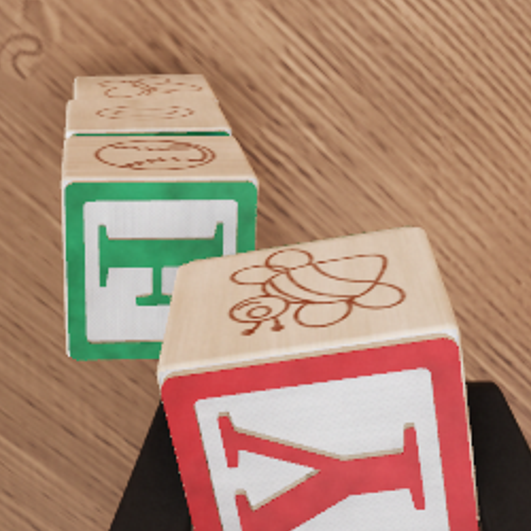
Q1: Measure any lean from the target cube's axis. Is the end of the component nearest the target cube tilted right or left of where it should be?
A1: right
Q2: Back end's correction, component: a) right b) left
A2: a
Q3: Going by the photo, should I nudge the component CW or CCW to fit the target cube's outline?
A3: Nudge it 12° CW.
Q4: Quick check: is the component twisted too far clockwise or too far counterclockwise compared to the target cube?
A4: counterclockwise
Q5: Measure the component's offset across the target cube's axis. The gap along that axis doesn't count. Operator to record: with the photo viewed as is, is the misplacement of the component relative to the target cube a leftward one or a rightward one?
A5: Rightward
